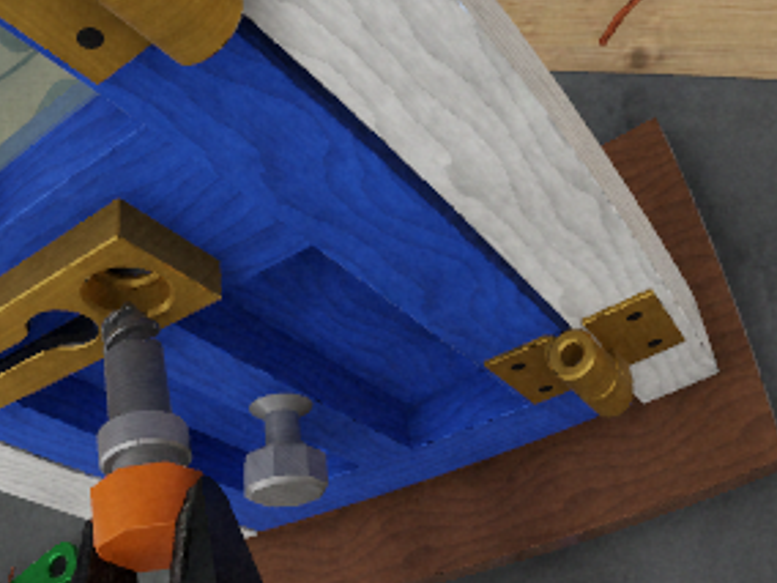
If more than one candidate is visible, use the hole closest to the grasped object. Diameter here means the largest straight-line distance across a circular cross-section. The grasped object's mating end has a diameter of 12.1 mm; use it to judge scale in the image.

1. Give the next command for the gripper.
Swing the grasped object's back end 6.4 degrees to the left and 6.9 degrees away from the viewer, pivoting on its leading end. Then slide it straight in.

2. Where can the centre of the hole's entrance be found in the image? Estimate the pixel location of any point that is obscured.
[127, 292]

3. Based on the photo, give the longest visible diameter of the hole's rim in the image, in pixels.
86

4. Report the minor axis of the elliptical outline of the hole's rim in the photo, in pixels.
47

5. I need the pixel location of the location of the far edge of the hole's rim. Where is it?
[126, 315]

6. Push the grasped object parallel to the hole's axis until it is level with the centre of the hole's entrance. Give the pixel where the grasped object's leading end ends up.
[128, 297]

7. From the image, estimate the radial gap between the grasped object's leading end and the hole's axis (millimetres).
1.9
